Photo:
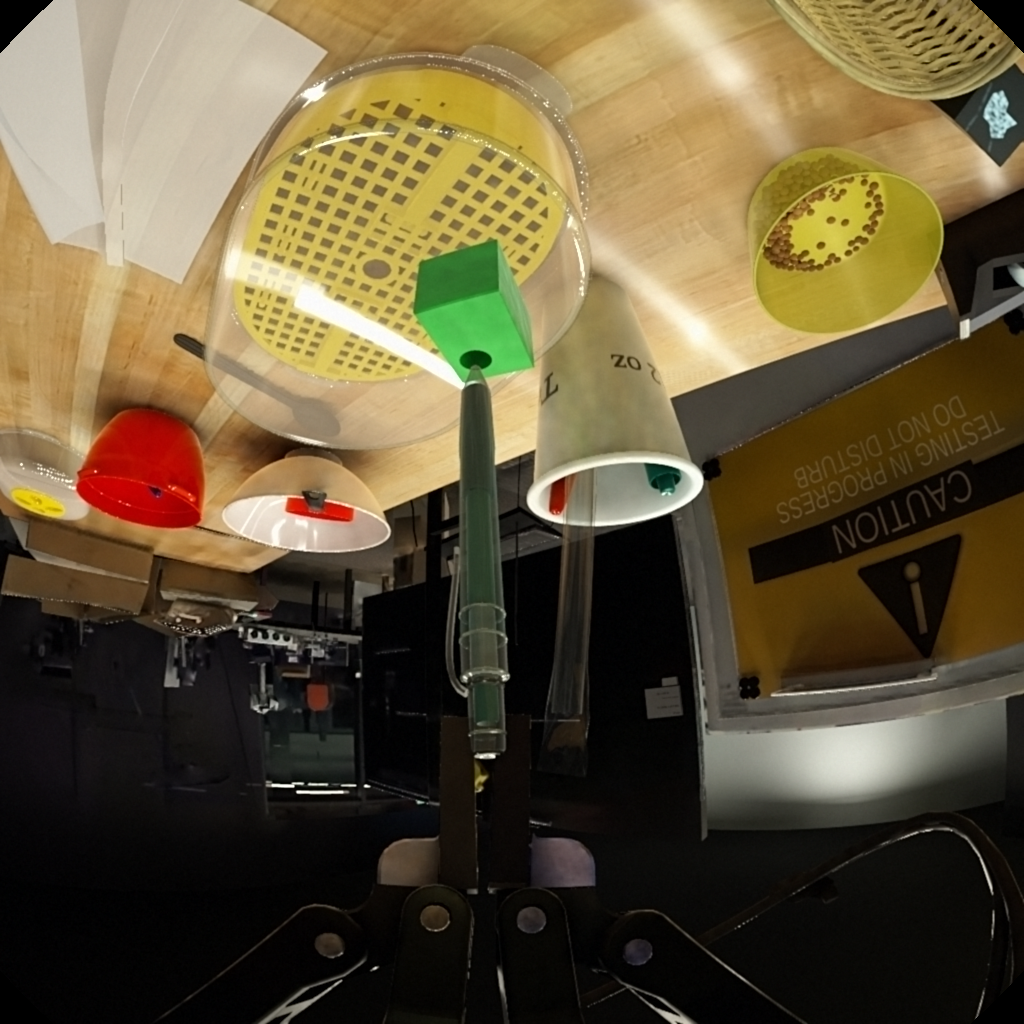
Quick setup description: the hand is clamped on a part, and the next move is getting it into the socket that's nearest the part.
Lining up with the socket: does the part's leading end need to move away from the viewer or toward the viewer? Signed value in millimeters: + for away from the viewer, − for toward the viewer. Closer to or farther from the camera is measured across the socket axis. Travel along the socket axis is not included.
8.3

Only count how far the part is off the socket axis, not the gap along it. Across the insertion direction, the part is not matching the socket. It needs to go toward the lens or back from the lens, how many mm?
Back from the lens, 8.3 mm.

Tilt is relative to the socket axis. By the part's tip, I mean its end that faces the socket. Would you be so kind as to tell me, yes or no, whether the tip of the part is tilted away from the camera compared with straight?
Yes

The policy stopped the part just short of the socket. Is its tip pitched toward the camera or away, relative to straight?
Its tip is pitched away from the camera.

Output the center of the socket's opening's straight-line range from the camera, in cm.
19.8 cm

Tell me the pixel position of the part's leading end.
(475, 367)

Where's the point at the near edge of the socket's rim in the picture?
(475, 350)

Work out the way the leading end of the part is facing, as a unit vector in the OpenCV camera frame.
[-0.07, -0.76, 0.65]

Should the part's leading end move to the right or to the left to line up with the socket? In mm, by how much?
right, 0.1 mm

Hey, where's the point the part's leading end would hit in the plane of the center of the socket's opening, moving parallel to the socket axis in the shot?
(475, 347)

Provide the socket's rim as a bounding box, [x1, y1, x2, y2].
[459, 350, 492, 370]

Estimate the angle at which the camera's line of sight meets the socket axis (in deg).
51 degrees

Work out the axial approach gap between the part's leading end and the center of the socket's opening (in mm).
10.0 mm

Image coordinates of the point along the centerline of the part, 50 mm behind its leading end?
(476, 453)
